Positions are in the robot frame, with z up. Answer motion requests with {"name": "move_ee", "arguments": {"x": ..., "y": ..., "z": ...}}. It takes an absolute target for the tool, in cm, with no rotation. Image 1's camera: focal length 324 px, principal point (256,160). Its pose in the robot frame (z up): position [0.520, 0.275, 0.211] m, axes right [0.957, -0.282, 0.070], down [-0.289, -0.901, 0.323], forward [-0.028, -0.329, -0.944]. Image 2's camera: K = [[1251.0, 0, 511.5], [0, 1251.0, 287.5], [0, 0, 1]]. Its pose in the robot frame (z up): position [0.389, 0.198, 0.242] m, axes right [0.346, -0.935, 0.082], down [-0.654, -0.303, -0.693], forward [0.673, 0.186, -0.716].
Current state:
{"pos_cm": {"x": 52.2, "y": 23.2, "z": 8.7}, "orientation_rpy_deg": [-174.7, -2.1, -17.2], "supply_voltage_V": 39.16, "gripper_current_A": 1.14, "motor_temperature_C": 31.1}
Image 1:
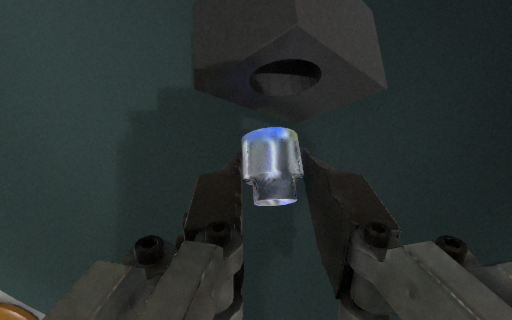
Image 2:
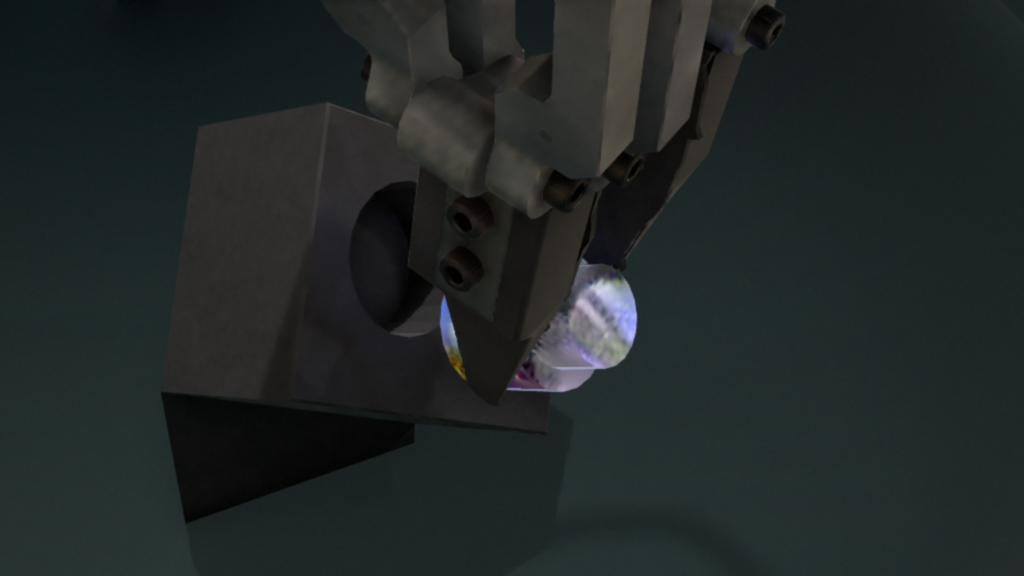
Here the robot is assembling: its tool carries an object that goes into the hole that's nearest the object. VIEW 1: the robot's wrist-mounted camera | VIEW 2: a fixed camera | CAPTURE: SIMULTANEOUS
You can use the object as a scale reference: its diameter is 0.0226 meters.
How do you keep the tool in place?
{"name": "move_ee", "arguments": {"x": 52.2, "y": 23.2, "z": 8.7}}

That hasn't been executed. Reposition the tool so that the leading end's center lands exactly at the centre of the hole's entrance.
{"name": "move_ee", "arguments": {"x": 53.4, "y": 25.1, "z": 8.3}}
